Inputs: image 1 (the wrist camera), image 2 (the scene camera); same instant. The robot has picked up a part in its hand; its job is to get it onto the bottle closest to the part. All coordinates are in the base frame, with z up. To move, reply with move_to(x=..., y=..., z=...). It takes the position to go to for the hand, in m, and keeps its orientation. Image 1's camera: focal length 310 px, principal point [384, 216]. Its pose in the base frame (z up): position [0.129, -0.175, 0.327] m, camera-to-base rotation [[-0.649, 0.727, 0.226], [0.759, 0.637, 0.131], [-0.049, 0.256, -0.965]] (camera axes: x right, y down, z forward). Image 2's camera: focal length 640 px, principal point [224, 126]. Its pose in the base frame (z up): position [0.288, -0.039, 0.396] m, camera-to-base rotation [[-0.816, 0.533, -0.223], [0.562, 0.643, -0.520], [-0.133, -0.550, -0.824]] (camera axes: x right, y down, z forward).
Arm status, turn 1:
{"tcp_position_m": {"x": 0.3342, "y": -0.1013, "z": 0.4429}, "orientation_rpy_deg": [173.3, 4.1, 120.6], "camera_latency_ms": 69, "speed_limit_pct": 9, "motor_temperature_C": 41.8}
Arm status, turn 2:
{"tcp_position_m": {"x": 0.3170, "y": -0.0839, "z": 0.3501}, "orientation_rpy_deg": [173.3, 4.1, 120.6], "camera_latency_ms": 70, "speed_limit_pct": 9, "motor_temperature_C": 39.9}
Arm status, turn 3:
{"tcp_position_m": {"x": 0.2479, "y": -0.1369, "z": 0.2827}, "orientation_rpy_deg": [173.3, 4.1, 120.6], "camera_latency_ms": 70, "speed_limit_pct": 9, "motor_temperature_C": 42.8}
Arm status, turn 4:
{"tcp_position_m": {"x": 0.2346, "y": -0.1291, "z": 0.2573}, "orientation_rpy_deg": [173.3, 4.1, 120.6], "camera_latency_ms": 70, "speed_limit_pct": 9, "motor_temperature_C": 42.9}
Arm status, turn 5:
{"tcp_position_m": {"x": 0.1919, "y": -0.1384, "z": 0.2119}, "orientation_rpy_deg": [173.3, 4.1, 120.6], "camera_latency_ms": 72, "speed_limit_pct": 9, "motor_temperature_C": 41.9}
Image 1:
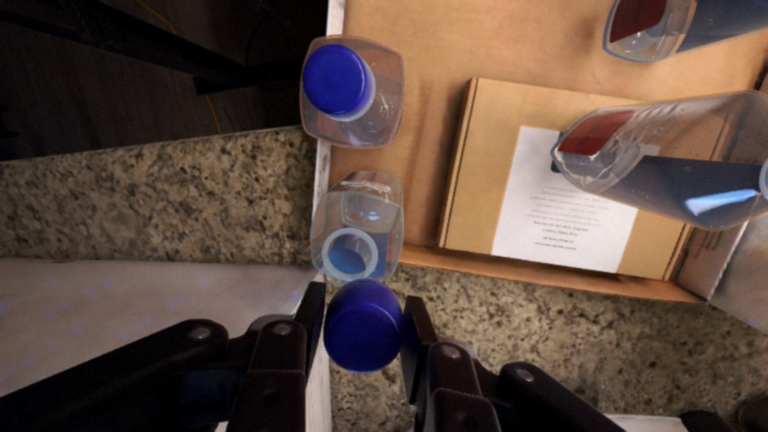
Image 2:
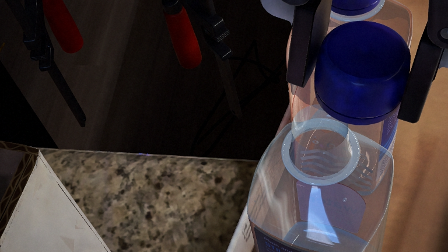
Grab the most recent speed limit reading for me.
9%
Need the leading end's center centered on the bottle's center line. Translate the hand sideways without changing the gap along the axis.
move_to(x=0.1979, y=-0.1523, z=0.2119)
